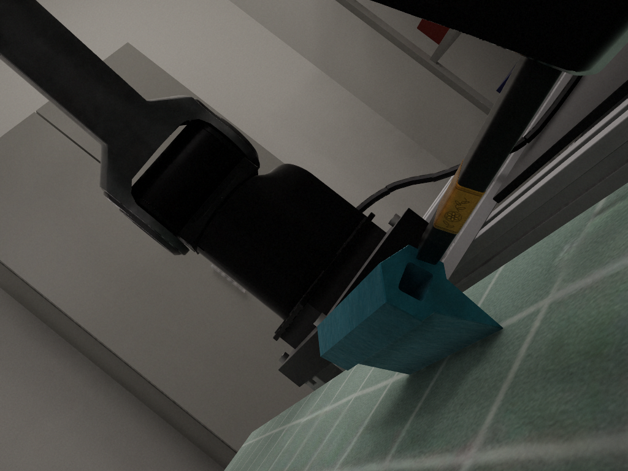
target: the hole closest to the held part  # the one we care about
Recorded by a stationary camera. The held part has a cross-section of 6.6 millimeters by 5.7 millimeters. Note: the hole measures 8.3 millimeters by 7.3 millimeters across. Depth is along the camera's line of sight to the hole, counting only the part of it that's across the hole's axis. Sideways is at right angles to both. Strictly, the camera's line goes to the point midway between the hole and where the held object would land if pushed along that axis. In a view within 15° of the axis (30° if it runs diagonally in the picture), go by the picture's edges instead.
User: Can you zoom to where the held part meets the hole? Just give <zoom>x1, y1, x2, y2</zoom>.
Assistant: <zoom>350, 210, 480, 340</zoom>
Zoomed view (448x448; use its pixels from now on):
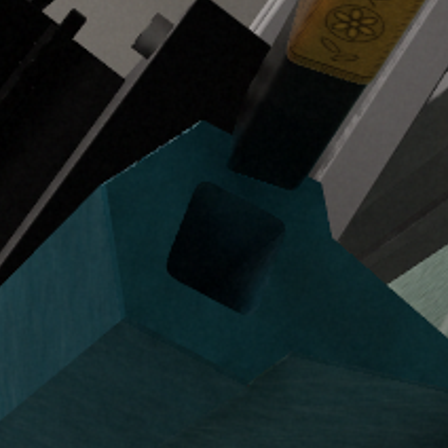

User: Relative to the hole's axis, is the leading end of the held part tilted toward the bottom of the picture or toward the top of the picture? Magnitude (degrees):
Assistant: Down, 8 degrees

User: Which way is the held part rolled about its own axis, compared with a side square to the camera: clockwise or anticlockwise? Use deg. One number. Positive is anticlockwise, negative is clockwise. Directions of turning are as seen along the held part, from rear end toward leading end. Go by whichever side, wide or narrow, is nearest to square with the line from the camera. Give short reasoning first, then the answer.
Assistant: Across its leading end, its midline runs from [231, 133] to [307, 158]
Square to the camera, that would run from [235, 125] to [304, 165]
So it's rolled about 14° anticlockwise
Answer: 14

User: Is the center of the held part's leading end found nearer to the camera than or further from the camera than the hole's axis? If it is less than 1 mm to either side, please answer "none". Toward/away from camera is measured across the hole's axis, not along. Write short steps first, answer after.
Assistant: Leading end at [269, 145], hole at [226, 247]
Gap along the axis ≈ 4.4 mm
Pushed straight in, it lands at [243, 168]
Its miss has a component of 64.8 px further from the camera
Scale that way ≈ 11.97 px/mm
Offset = 64.8 / 11.97 = 5.4 mm
Answer: Further

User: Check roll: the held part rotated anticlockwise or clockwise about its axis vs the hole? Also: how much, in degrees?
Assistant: Anticlockwise, 6 degrees

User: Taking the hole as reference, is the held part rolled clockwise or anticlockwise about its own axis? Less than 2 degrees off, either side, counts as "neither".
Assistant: Anticlockwise

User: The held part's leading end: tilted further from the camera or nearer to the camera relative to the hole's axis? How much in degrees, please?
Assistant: Further, 8 degrees

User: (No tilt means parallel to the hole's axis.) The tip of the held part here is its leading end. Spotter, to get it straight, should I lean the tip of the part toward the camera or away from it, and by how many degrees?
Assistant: Toward the camera, 8°

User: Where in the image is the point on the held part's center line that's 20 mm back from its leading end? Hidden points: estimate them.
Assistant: [347, 15]

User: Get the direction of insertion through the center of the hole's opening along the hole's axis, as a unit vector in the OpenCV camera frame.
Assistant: [-0.26, 0.40, 0.88]
